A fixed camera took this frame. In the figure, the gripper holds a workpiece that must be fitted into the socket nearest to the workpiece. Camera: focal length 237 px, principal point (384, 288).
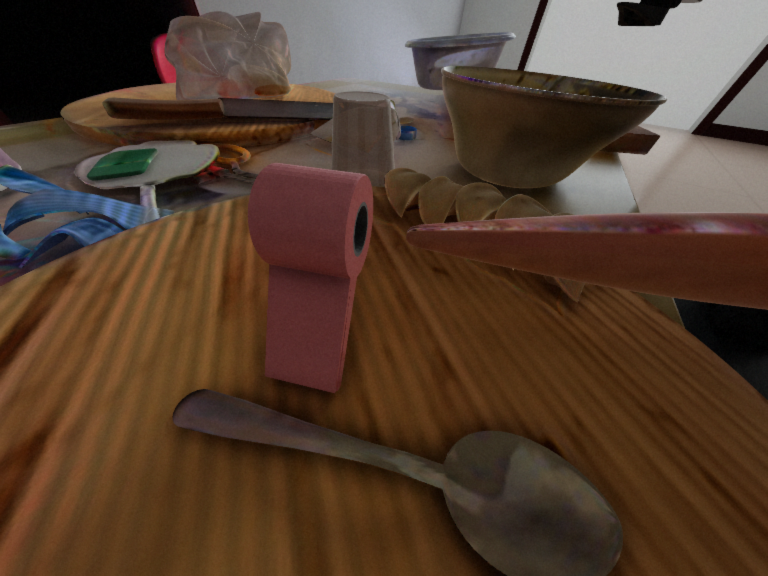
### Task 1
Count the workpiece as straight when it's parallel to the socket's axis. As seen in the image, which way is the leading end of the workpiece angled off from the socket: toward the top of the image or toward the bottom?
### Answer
bottom
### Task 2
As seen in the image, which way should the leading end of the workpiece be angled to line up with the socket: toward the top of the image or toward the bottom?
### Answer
top
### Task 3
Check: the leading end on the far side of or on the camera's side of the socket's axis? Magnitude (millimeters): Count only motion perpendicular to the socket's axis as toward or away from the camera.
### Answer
Camera's side, 0.3 mm
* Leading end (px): (406, 235)
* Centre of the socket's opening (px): (361, 230)
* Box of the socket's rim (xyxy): [354, 205, 367, 253]
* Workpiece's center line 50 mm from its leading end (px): (575, 248)
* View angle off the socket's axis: 76°
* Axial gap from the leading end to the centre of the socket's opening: 15.1 mm
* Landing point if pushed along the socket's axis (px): (361, 228)
